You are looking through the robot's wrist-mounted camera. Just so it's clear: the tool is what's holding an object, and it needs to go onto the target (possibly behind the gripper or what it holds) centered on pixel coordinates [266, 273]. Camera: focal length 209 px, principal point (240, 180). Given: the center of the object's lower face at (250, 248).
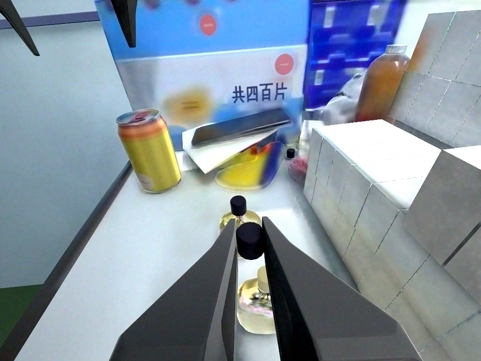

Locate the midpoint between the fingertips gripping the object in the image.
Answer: (249, 225)
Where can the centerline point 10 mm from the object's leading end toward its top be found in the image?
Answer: (250, 236)
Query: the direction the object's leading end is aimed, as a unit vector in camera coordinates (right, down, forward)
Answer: [0.07, 0.81, 0.58]
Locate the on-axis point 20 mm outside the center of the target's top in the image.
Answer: (266, 255)
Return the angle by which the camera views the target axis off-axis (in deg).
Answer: 30
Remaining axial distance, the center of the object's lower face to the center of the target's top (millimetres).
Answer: 32 mm
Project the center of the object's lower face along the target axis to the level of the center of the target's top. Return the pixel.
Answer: (253, 278)
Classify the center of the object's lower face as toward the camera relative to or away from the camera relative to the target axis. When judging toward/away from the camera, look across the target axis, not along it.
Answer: toward
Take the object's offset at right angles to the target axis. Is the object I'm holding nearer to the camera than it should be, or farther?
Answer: It's nearer than it should be.
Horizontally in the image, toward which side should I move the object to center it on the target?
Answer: The right.
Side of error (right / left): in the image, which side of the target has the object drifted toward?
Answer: Left
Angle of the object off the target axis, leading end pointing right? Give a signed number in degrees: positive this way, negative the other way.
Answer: 0
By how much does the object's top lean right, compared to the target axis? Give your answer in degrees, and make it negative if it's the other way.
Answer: 0
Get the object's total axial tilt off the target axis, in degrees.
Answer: 1
